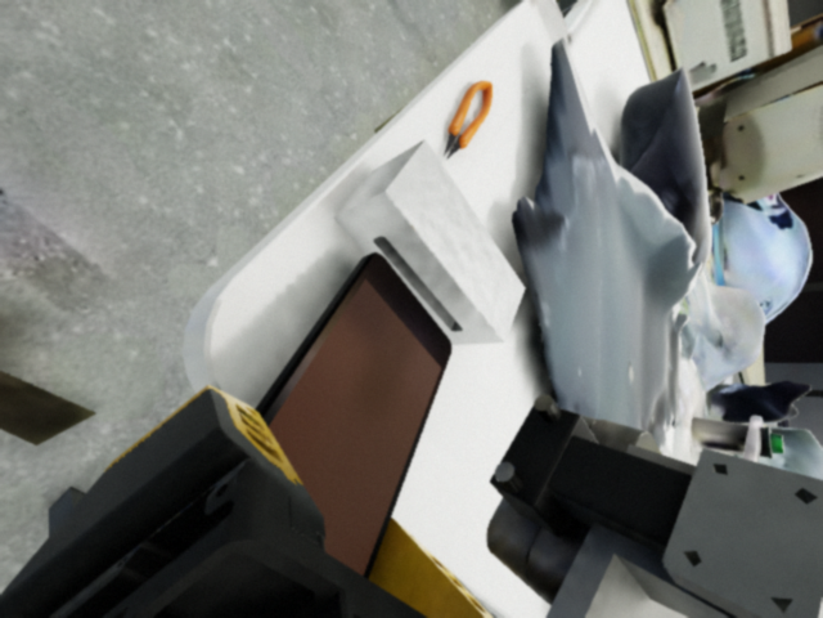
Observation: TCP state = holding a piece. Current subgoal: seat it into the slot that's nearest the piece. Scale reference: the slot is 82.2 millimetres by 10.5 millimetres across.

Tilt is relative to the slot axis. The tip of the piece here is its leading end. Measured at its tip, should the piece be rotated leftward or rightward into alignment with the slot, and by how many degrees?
Rightward, 2°
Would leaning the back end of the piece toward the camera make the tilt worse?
Yes
